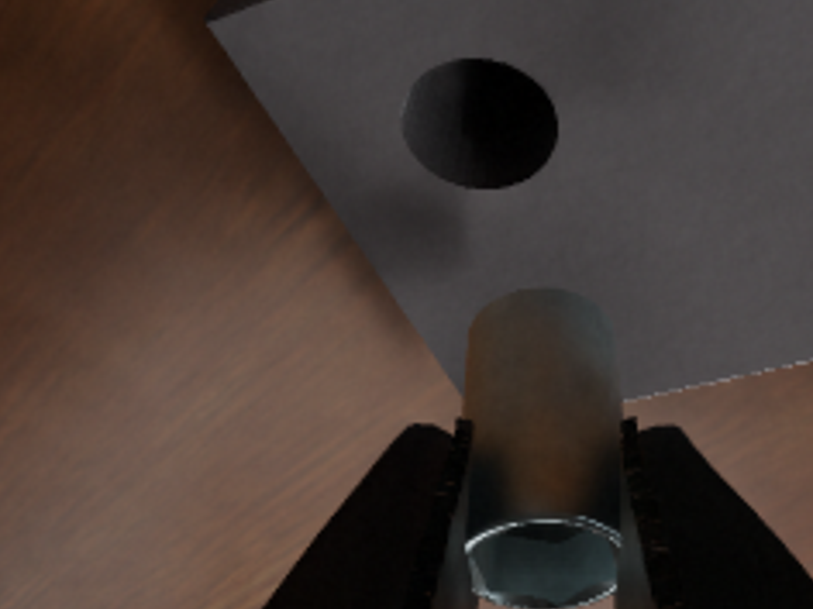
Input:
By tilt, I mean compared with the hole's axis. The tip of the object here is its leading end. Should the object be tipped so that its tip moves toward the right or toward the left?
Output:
Its tip should move toward the right.

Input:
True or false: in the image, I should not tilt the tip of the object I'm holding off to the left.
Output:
True

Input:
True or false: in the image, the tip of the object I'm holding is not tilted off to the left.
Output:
False

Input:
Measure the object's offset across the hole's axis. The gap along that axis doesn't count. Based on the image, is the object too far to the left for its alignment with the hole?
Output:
No

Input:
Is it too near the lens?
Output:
No

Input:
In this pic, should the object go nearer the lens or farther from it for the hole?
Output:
Nearer
